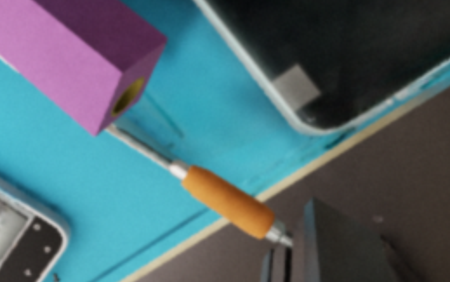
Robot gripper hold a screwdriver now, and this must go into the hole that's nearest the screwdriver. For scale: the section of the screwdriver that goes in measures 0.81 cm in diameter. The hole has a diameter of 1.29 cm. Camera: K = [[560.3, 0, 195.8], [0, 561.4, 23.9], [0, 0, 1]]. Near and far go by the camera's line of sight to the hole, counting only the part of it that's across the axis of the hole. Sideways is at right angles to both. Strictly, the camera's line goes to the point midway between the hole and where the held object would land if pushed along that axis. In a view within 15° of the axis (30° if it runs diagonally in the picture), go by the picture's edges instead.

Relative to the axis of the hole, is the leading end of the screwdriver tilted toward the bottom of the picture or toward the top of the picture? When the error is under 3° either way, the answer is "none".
down
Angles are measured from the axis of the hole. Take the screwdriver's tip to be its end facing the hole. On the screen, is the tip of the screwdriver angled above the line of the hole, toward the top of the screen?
No
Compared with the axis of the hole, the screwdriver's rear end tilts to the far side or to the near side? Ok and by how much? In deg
8° to the far side
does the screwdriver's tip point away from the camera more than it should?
no
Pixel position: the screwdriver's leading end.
(115, 128)
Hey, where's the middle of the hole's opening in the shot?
(127, 96)
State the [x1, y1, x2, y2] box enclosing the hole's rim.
[113, 79, 141, 113]
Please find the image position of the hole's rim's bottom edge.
(114, 113)
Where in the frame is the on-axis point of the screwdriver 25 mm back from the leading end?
(186, 173)
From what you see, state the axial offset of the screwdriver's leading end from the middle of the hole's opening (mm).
3.3
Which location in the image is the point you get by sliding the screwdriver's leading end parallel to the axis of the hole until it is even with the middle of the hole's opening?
(107, 121)
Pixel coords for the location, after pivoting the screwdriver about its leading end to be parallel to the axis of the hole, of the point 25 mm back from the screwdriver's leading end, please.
(179, 182)
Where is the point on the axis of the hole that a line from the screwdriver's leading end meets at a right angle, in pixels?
(136, 103)
